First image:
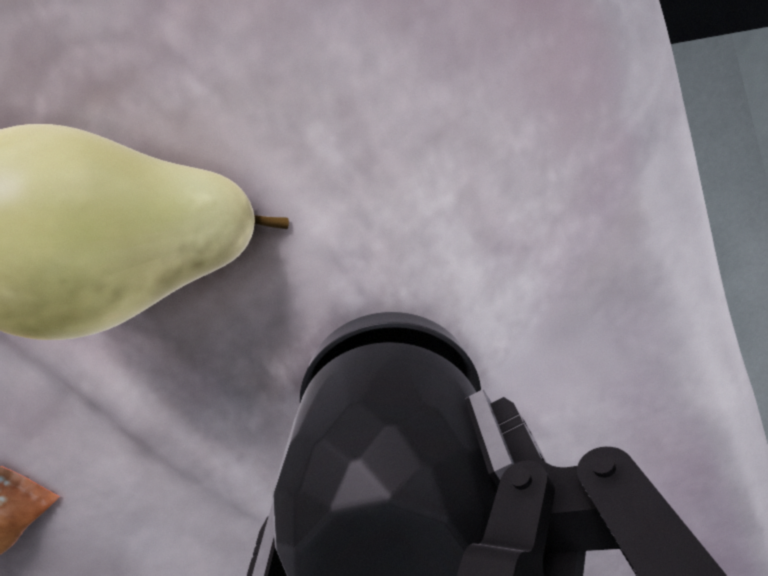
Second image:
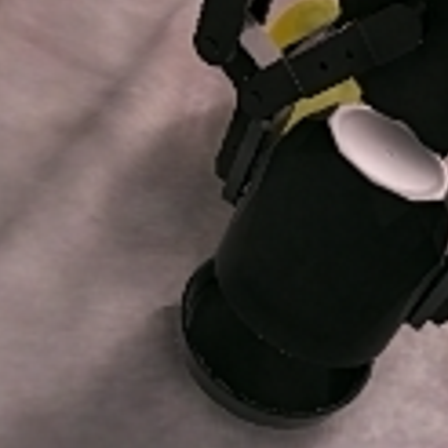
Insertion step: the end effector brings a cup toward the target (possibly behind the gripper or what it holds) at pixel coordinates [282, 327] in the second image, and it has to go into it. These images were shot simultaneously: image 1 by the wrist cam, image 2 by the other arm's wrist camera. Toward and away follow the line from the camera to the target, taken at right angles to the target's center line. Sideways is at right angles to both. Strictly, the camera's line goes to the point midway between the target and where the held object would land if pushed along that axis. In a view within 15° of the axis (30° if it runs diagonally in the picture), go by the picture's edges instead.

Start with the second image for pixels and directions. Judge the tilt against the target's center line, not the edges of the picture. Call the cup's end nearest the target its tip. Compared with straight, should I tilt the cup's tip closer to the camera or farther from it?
Farther from the camera.
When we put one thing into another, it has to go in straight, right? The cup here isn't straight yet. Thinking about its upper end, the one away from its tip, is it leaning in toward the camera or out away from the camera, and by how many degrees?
Out away from the camera, 9.0 degrees.
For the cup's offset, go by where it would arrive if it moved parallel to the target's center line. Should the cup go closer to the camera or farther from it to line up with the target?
Closer
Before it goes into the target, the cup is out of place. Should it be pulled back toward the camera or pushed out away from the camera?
Pulled back
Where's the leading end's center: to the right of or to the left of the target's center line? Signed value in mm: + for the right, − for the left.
1.4
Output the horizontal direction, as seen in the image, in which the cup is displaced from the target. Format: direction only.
right
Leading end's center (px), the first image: (390, 428)
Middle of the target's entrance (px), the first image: (391, 403)
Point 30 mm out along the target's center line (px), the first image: (395, 452)
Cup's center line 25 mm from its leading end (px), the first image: (389, 469)
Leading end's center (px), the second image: (307, 290)
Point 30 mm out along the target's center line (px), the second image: (307, 283)
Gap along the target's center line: 21.9 mm
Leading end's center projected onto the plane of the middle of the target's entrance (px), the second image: (289, 321)
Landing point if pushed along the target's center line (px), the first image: (387, 395)
